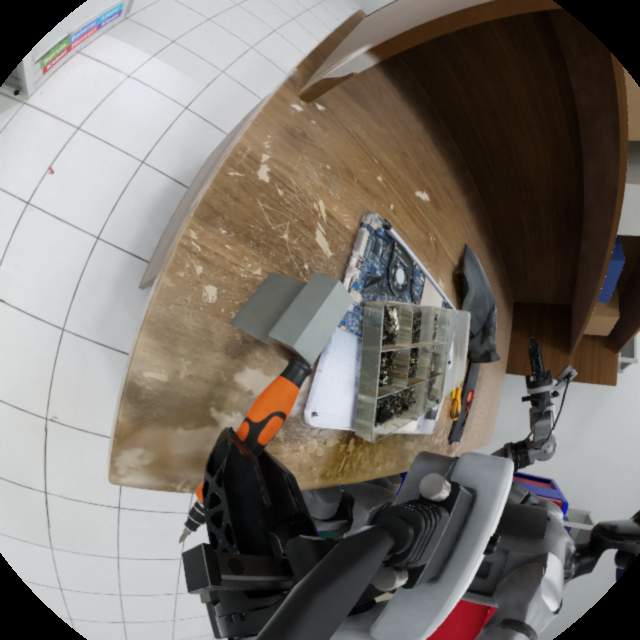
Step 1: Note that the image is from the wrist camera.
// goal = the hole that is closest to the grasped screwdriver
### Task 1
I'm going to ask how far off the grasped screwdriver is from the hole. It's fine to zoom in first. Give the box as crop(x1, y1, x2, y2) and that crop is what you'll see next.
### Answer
crop(190, 310, 350, 470)
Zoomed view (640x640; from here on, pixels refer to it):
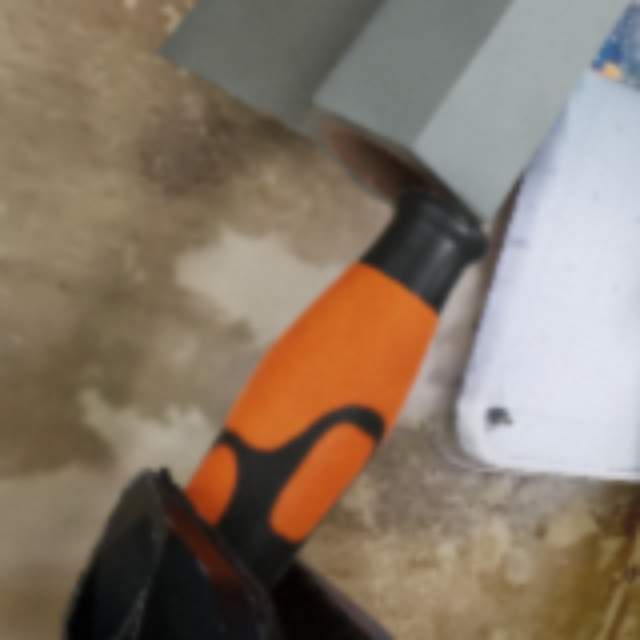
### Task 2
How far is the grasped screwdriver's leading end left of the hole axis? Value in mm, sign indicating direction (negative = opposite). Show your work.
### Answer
Leading end at [449, 212], hole at [389, 175]
Gap along the axis ≈ 2.3 mm
Pushed straight in, it lands at [458, 199]
Its miss has a component of 70.6 px right
Scale that way ≈ 6.64 px/mm
Offset = 70.6 / 6.64 = 10.6 mm
So: -10.6
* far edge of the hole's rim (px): [380, 191]
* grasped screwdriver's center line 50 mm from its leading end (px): [255, 500]
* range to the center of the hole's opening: 17.0 cm
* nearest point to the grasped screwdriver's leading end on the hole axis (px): [380, 187]
